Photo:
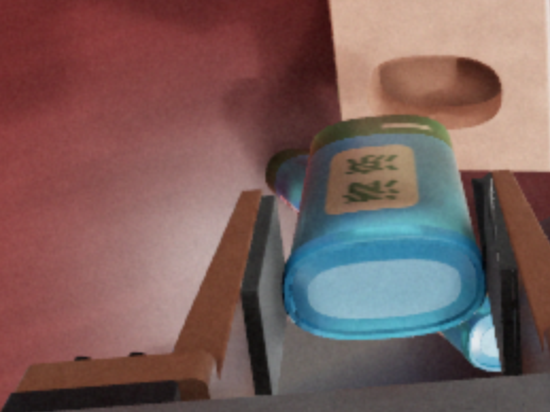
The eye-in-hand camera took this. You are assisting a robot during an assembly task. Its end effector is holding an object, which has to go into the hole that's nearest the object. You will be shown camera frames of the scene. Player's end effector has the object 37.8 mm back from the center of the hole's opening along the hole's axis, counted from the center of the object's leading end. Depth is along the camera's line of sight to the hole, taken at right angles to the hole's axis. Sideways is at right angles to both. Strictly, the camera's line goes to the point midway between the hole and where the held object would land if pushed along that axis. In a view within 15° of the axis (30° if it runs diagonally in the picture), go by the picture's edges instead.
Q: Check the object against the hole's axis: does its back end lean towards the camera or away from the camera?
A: Towards
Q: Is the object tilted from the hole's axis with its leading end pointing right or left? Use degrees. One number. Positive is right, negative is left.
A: -9
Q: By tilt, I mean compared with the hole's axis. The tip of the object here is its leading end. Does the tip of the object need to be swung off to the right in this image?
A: Yes.
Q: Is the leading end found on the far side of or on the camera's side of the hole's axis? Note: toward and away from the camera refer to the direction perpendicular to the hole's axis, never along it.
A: Far side
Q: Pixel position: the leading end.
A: (381, 152)
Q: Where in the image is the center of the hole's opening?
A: (433, 93)
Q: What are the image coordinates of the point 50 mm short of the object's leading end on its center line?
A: (383, 230)
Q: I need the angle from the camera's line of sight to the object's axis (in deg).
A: 20°
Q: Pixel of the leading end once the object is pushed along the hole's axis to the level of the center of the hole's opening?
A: (404, 102)
